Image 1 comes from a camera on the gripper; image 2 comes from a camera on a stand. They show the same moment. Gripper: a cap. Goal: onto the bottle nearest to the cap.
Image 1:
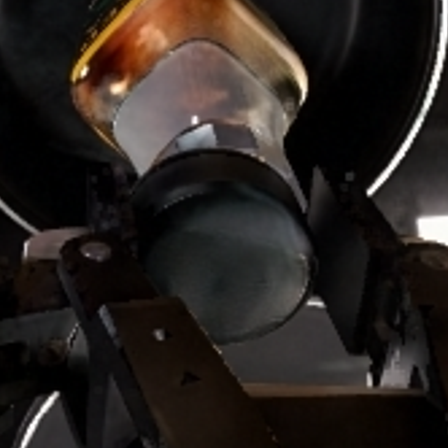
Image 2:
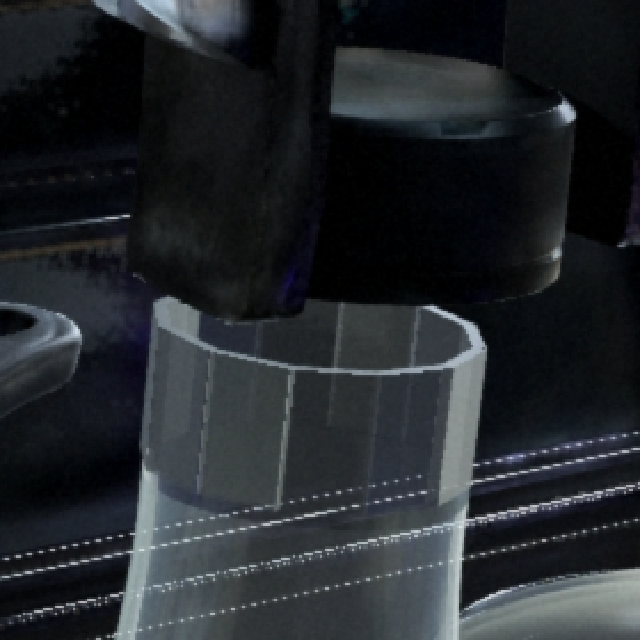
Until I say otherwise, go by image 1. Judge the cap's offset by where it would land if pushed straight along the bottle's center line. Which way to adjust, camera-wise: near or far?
Far.
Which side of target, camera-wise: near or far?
Near.
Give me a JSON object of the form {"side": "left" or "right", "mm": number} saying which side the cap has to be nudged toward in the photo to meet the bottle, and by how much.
{"side": "right", "mm": 4.2}
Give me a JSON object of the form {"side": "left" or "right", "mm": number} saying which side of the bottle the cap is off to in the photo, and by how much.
{"side": "left", "mm": 4.2}
